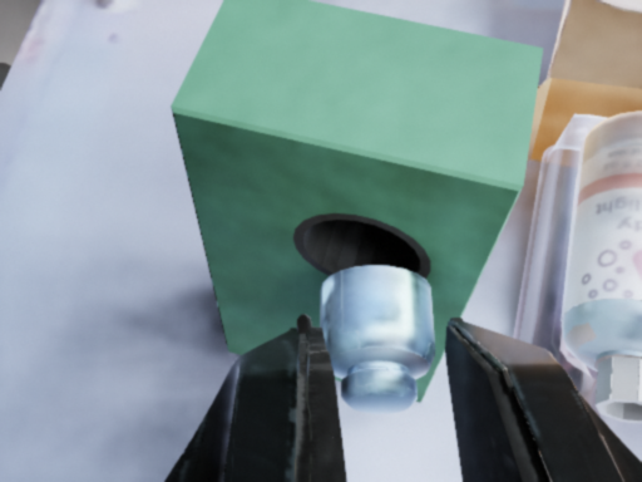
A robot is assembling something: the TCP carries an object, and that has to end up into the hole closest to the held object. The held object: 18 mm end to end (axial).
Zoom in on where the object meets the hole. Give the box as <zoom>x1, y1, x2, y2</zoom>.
<zoom>260, 130, 540, 410</zoom>
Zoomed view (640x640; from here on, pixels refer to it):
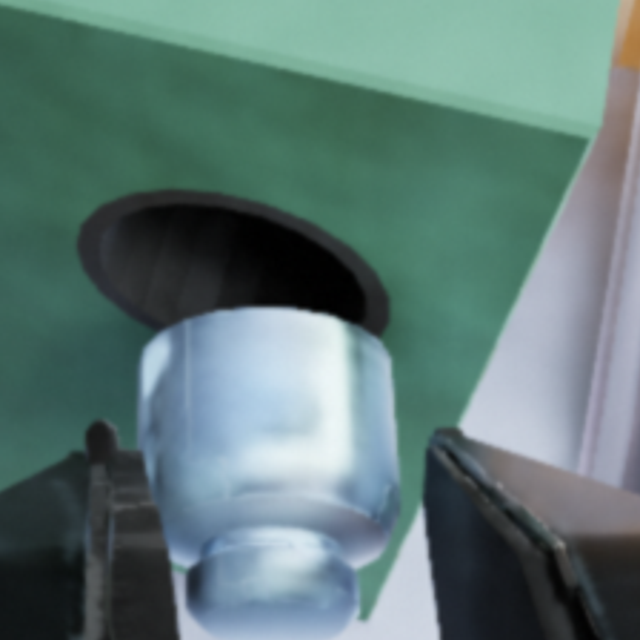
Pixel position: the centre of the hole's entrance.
[231, 283]
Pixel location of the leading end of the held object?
[264, 366]
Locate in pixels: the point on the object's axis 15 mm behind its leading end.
[271, 574]
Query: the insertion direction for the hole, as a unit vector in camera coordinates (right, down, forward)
[0.26, -0.83, 0.50]
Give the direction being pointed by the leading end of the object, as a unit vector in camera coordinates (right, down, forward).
[0.01, -0.85, 0.53]
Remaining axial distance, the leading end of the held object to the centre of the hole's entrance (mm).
4 mm
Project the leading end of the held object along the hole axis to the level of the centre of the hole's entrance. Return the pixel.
[277, 314]
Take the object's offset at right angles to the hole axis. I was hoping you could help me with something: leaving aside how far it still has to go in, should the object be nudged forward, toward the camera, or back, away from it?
forward
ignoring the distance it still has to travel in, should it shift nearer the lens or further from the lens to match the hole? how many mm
nearer the lens, 3 mm
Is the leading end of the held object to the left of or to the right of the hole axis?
Right
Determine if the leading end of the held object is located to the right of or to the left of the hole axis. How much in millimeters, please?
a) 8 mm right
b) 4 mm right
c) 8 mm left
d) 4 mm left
b
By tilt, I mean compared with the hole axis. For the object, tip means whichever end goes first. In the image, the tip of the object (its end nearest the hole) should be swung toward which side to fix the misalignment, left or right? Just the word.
right
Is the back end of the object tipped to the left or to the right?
right
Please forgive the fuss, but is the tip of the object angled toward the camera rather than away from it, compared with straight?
No
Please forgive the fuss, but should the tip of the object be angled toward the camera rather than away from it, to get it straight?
Yes
